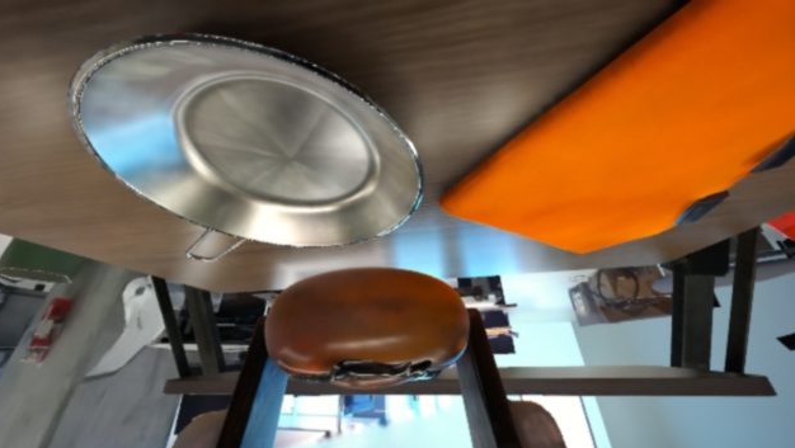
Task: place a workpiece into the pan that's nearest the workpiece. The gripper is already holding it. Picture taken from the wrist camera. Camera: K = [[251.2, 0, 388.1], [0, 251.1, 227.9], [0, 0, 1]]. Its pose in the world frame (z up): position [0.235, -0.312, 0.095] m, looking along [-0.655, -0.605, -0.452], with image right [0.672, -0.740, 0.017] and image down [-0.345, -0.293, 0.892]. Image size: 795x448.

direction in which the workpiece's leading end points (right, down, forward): [-0.04, -0.85, 0.53]
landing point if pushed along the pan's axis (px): (371, 182)
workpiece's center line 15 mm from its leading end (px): (369, 337)
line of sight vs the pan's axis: 57.9 degrees
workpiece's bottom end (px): (369, 293)
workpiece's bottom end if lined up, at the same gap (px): (261, 300)

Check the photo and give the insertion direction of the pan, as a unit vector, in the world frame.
[0.00, 0.00, -1.00]
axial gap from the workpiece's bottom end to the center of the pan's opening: 50.7 mm

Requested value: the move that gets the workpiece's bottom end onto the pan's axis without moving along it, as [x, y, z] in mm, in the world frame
[-35.4, 26.8, 0.0]

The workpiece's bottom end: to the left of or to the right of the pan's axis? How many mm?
right, 39.6 mm

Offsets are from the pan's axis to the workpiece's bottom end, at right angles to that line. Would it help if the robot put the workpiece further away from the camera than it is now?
Yes

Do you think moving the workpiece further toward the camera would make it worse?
Yes
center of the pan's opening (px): (283, 194)
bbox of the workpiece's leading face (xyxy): [290, 262, 446, 312]

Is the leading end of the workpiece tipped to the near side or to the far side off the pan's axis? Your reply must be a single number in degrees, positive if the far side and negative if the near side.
5.4

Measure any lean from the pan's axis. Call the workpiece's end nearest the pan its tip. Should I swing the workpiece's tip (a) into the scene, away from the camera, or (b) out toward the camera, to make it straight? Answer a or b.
b

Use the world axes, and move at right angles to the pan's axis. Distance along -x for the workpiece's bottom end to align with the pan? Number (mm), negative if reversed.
35.4

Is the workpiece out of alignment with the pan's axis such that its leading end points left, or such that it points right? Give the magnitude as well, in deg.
right, 0.4 degrees

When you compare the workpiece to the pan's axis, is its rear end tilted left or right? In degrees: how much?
left, 0.4 degrees

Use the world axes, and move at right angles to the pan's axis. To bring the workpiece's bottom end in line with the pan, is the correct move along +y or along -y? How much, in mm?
+y, 26.8 mm
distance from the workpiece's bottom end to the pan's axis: 44.4 mm
